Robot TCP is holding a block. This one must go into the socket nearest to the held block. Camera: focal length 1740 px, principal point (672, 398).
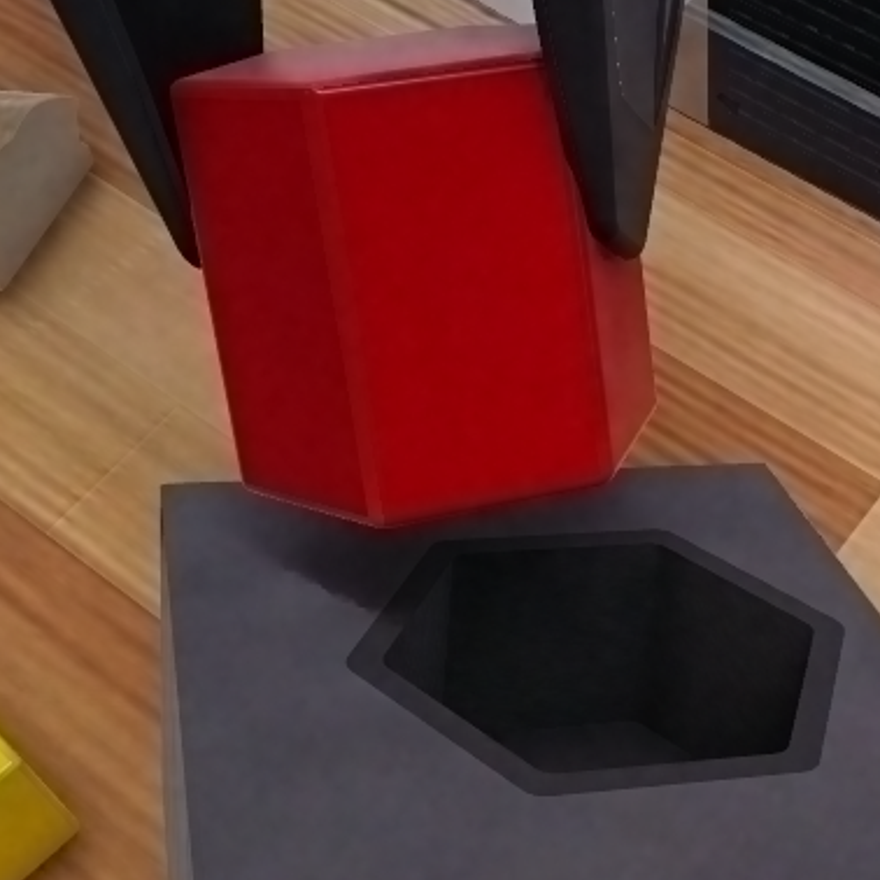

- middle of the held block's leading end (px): (459, 452)
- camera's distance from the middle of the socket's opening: 17.8 cm
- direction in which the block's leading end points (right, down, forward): [0.10, 0.95, 0.30]
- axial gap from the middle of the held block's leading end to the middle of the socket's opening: 17 mm
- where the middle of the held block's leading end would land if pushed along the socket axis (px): (449, 595)
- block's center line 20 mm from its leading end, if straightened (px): (472, 265)
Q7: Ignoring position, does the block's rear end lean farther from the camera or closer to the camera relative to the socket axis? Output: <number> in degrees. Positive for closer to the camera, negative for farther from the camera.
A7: -7
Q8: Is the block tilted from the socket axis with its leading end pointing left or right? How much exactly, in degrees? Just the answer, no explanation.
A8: 12° right
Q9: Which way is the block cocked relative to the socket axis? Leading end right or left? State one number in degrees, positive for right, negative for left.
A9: +12
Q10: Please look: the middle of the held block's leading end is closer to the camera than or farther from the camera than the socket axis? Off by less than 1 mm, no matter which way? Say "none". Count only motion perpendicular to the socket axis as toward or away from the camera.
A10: farther
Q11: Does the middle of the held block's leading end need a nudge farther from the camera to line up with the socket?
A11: no
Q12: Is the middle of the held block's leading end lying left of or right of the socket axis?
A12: left
